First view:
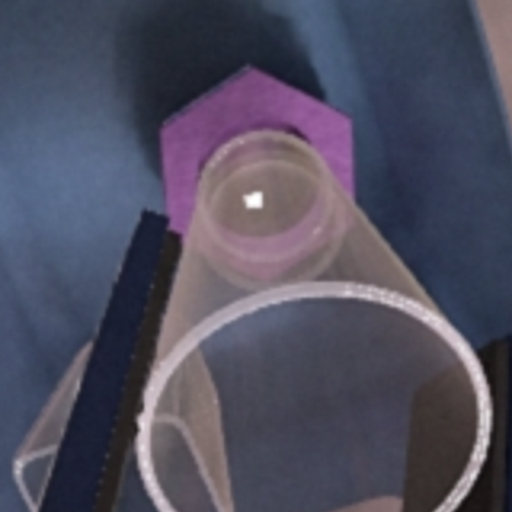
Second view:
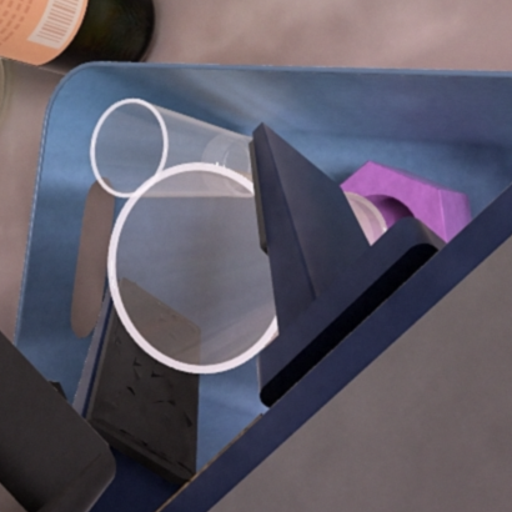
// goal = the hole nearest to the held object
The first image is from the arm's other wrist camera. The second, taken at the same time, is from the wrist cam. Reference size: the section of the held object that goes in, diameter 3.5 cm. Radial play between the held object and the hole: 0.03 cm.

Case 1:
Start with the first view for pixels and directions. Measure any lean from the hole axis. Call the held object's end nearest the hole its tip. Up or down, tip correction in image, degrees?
Down 7°
